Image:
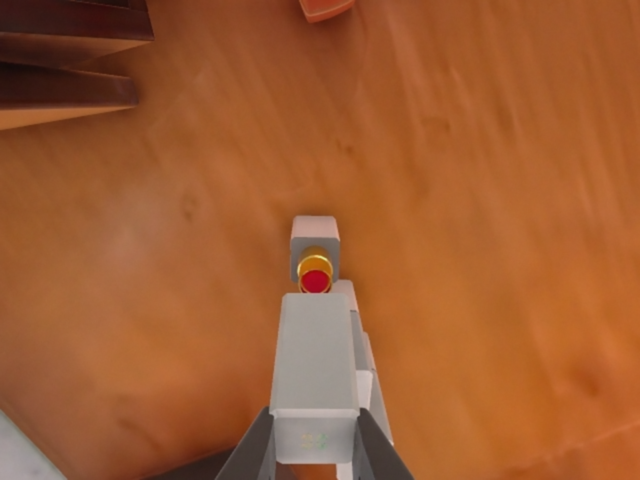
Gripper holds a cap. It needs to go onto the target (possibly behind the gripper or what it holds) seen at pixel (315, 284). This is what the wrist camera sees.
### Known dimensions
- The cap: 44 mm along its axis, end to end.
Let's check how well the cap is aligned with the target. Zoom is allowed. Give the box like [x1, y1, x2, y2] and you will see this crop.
[240, 230, 470, 460]
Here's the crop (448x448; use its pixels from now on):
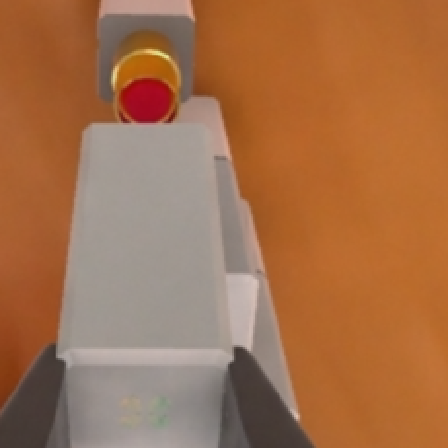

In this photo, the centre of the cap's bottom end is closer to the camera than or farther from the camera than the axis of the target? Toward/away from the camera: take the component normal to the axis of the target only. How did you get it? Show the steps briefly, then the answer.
Leading end at [147, 171], target at [147, 105]
Gap along the axis ≈ 21.9 mm
Pushed straight on, it lands at [146, 114]
Its miss has a component of 8.7 px farther from the camera
Scale that way ≈ 4.59 px/mm
Offset = 8.7 / 4.59 = 1.9 mm
=> Farther

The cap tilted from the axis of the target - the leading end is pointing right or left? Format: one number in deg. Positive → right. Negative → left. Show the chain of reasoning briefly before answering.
Leading end at [147, 171]
30 mm back along its center line: [145, 318]
If it were straight, that would be at [149, 284]
The difference has a component of 4.5 px left
At about 7.25 px/mm, that's 4.5 / 7.25 = 0.6 mm
Its rear end leans asin(0.6 / 30) = 1° that way, so its leading end points right
=> 1

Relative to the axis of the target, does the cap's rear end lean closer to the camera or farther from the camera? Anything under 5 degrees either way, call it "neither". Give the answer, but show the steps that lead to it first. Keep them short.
If it were straight, the cap would be seen about 30° from end-on
It's seen about 42° from end-on
Its rear end leans 42 - 30 = 12° farther from the camera, so its leading end points closer to the camera
=> Farther
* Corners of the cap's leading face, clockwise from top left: [82, 122], [212, 122], [207, 216], [87, 216]
